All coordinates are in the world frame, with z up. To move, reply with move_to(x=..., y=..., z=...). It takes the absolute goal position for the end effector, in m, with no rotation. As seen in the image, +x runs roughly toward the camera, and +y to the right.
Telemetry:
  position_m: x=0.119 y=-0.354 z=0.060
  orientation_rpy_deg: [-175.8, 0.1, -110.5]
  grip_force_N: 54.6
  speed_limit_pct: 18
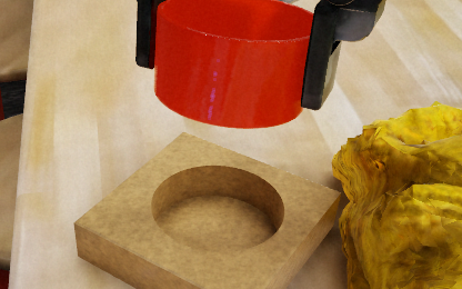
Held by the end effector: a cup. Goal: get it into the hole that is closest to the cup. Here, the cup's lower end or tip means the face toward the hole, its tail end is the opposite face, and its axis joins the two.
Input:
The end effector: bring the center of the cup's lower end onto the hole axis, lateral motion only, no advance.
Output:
move_to(x=0.115, y=-0.355, z=0.060)
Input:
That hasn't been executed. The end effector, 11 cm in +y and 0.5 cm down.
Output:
move_to(x=0.119, y=-0.244, z=0.055)
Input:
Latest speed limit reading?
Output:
18%
